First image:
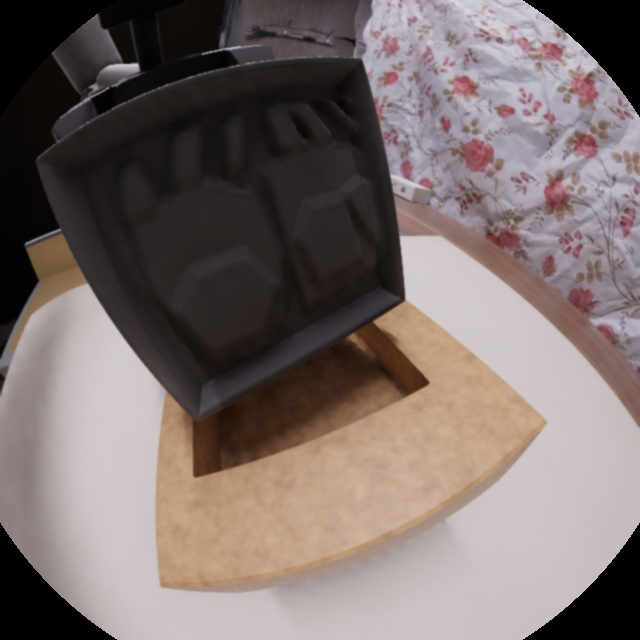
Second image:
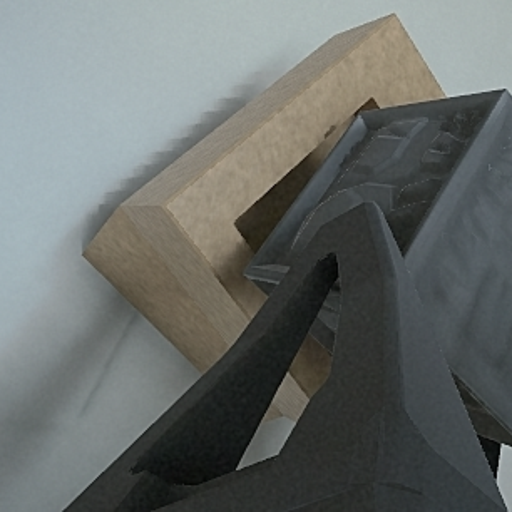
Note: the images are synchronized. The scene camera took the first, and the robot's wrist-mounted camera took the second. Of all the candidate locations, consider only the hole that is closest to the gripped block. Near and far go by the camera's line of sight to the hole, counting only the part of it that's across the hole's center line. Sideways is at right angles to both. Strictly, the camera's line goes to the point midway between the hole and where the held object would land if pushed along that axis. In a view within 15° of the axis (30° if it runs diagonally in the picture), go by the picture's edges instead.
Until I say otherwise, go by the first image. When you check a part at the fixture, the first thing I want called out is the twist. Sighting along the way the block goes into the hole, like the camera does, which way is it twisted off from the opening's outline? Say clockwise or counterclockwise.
counterclockwise

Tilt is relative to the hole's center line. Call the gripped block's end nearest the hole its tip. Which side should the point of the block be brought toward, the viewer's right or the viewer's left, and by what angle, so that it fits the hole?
The viewer's left, 2°

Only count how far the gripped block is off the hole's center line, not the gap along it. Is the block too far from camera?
Yes

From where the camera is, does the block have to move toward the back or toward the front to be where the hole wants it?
front

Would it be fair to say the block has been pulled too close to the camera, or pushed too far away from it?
pushed
